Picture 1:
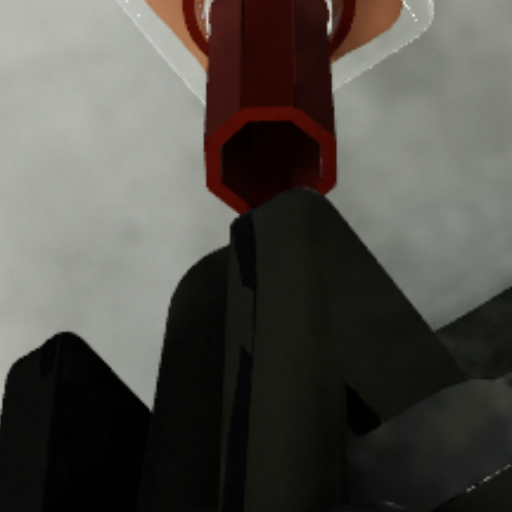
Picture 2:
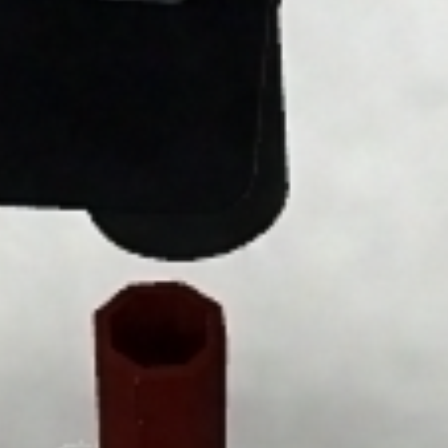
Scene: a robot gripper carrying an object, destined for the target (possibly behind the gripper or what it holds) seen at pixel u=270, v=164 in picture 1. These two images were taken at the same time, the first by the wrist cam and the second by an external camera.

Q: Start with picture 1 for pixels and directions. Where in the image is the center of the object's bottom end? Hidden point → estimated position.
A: [269, 324]

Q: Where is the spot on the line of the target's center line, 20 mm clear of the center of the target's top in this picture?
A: [272, 294]

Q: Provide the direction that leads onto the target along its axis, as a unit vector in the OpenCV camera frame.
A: [0.05, -0.53, 0.85]

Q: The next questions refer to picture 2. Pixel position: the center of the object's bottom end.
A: [187, 192]

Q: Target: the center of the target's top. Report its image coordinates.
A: [159, 328]

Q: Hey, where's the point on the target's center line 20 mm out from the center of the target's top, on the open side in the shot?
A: [157, 165]

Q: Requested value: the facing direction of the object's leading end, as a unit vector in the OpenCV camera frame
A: [0.06, 0.70, 0.72]

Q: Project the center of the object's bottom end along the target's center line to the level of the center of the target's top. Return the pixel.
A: [187, 350]

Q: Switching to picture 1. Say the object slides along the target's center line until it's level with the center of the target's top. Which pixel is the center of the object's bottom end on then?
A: [267, 197]

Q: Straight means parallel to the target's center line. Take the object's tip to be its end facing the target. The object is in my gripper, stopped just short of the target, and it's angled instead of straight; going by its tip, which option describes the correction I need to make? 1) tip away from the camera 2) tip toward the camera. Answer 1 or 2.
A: 2

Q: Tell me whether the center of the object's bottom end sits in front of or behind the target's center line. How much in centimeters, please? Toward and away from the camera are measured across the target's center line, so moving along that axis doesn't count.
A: behind, 0.36 cm

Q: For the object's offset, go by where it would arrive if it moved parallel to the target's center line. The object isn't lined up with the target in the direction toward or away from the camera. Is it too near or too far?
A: Too far

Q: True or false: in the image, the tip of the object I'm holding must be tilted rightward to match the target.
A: False

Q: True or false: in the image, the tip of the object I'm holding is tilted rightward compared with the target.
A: True
